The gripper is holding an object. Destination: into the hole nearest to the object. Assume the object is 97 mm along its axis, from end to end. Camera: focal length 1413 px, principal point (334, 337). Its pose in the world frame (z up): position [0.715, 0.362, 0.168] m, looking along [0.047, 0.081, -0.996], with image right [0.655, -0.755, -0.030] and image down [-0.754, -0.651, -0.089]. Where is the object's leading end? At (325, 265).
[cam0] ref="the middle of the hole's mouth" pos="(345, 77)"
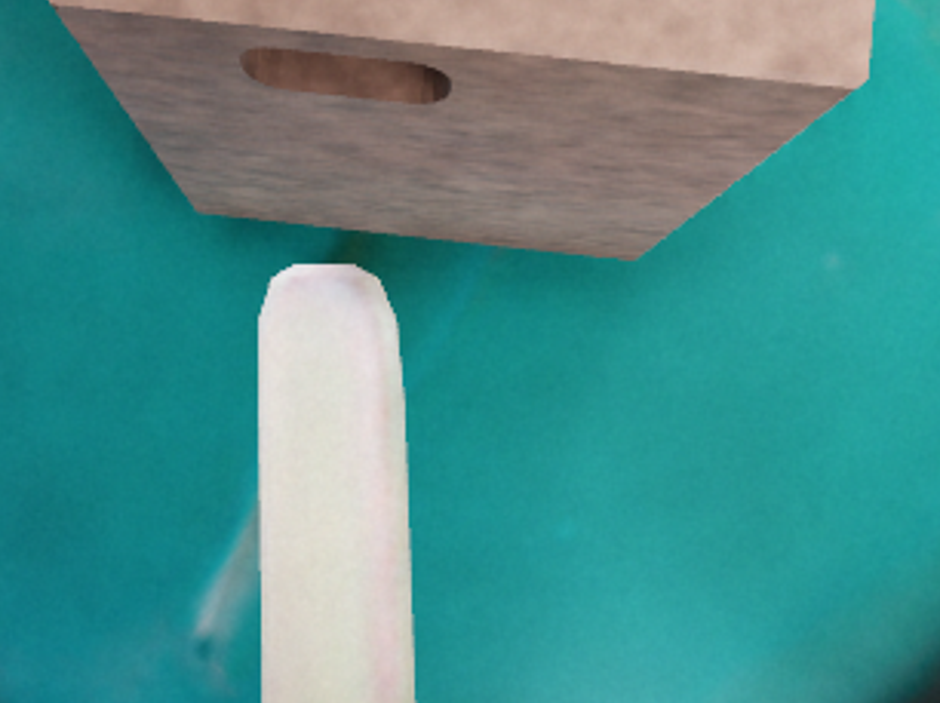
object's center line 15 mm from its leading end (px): (328, 475)
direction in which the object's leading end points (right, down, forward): [-0.02, -1.00, 0.07]
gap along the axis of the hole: 13.7 mm
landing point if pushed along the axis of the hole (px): (347, 78)
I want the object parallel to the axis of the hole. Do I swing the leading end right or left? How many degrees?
right, 8°
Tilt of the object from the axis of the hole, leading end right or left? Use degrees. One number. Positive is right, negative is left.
-8
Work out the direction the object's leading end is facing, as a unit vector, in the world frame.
[0.74, 0.67, 0.02]
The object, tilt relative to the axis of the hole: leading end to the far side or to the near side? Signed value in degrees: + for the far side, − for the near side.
-1
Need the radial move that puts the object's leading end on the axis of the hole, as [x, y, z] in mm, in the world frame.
[0.0, 0.1, 0.4]
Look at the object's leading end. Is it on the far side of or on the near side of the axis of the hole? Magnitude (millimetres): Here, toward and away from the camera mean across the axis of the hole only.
far side, 0.4 mm
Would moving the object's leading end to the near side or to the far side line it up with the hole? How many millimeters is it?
near side, 0.4 mm
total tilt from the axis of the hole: 8°
